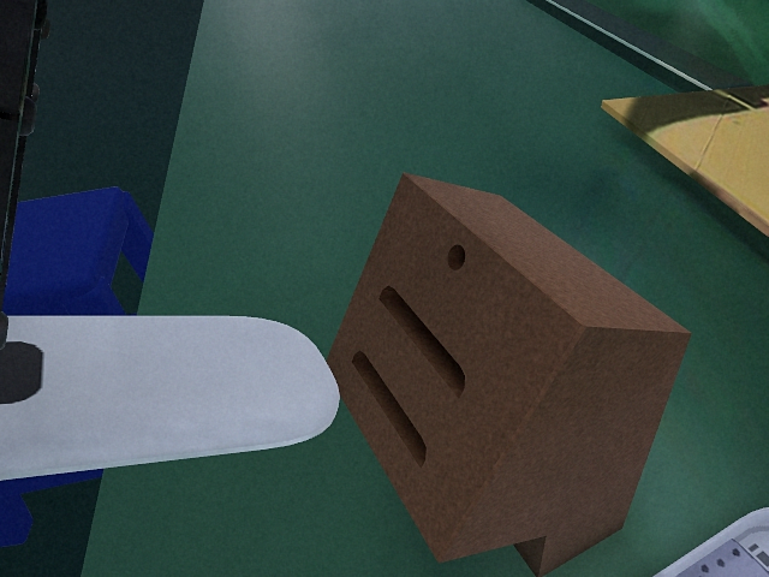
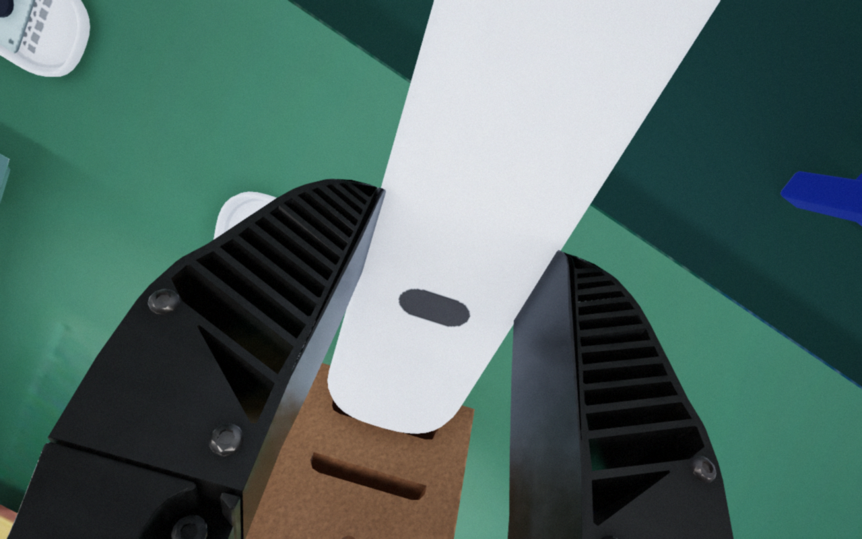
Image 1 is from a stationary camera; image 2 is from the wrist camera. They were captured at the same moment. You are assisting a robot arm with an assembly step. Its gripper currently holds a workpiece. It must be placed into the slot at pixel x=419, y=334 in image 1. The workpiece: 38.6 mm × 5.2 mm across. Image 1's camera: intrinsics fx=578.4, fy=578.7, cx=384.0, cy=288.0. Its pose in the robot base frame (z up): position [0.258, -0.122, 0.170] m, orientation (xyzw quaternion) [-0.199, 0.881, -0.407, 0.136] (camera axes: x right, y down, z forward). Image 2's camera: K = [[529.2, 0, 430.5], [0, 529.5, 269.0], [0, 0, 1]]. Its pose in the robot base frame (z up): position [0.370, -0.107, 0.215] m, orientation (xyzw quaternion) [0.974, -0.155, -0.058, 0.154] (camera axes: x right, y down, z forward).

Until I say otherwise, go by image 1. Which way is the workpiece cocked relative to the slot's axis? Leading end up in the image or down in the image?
Up
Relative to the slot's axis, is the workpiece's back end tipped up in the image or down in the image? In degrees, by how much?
Down, 3 degrees
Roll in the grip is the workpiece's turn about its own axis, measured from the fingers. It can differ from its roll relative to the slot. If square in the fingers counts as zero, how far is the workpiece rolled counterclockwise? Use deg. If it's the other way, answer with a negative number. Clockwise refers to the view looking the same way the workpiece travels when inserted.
1
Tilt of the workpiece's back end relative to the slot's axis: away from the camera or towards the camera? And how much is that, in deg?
Away, 5 degrees
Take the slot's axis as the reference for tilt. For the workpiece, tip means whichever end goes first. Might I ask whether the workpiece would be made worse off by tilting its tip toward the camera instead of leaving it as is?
Yes
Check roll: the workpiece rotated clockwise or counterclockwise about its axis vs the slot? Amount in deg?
Counterclockwise, 2 degrees
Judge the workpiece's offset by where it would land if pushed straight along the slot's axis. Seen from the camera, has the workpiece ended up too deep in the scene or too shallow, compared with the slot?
Too deep
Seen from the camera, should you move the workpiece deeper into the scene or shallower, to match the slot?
Shallower
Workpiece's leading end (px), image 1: [329, 368]
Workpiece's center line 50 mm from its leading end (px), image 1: [71, 381]
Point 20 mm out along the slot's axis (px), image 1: [347, 331]
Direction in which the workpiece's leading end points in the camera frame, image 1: [0.87, 0.02, 0.50]
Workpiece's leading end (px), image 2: [379, 422]
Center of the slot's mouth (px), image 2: [367, 477]
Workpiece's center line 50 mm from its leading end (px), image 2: [425, 323]
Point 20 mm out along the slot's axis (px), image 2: [376, 454]
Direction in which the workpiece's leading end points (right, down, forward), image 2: [-0.29, 0.68, 0.67]
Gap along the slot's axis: 22.2 mm
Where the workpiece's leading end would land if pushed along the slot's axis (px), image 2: [370, 450]
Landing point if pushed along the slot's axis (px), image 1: [408, 368]
